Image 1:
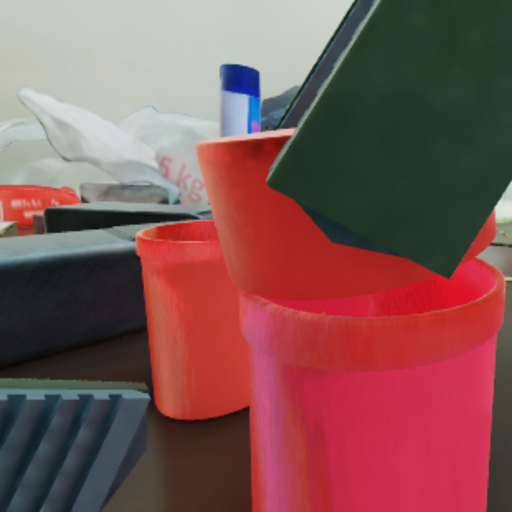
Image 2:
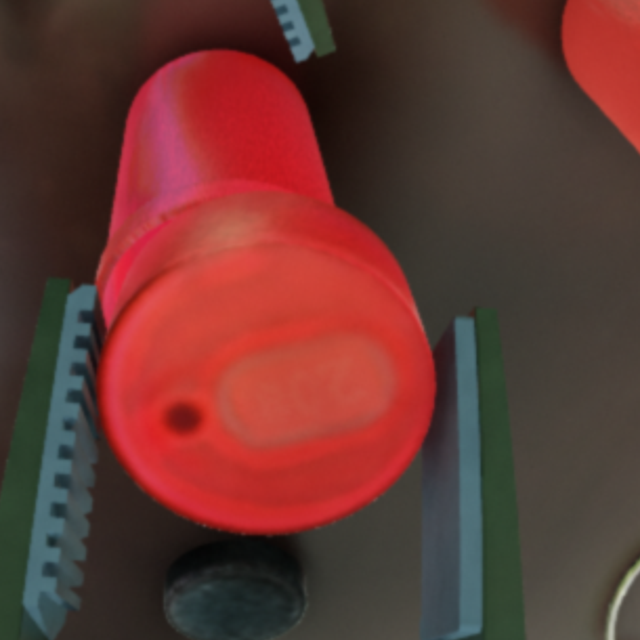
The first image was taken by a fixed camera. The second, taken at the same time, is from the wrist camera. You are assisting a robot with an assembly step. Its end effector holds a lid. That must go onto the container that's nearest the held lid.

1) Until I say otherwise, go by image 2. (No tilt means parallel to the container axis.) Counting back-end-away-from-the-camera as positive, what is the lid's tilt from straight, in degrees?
-12 degrees
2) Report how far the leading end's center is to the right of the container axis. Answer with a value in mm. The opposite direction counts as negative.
6
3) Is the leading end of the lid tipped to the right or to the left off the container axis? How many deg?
3 deg right
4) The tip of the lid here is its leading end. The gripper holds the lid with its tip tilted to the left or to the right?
The tip is tilted to the right.
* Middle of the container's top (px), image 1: (380, 269)
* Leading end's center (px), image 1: (370, 236)
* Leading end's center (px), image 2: (265, 336)
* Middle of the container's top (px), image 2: (229, 319)
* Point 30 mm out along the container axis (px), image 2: (235, 439)
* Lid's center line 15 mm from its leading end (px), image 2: (265, 378)
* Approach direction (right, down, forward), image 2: [0.00, -0.51, 0.86]
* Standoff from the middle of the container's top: 5 mm
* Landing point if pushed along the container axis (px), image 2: (263, 317)
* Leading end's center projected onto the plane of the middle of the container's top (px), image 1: (369, 262)
